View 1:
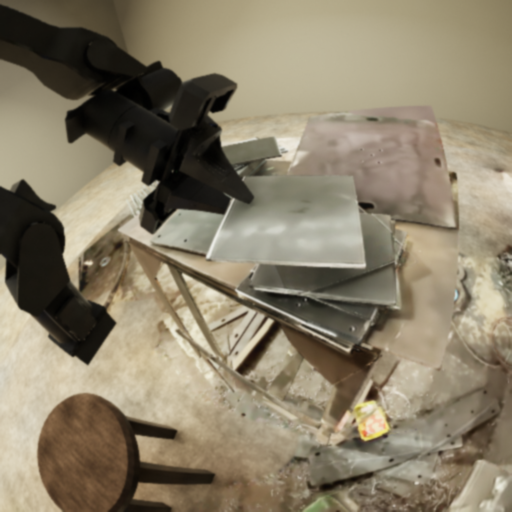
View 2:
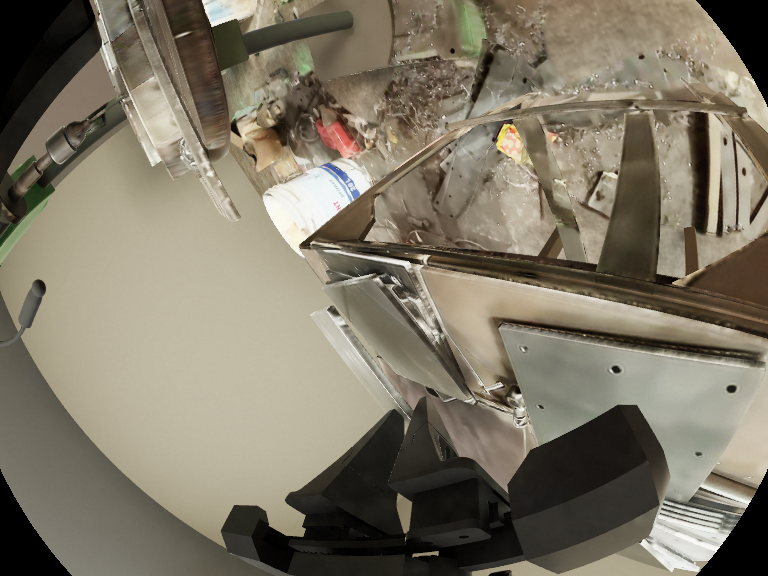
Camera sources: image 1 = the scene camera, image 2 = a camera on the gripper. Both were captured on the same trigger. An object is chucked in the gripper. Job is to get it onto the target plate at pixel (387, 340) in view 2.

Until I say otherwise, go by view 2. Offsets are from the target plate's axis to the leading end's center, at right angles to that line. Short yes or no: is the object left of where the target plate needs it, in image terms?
No

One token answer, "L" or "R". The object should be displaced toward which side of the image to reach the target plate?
L

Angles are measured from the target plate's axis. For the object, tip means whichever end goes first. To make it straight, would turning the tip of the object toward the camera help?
No

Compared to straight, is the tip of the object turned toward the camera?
Yes

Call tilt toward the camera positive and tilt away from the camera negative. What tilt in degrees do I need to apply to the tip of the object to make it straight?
-2°

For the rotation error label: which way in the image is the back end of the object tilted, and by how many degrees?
Left, 7°

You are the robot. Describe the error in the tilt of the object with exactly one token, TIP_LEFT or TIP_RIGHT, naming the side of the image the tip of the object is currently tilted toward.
TIP_RIGHT

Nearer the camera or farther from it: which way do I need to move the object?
Farther from it.
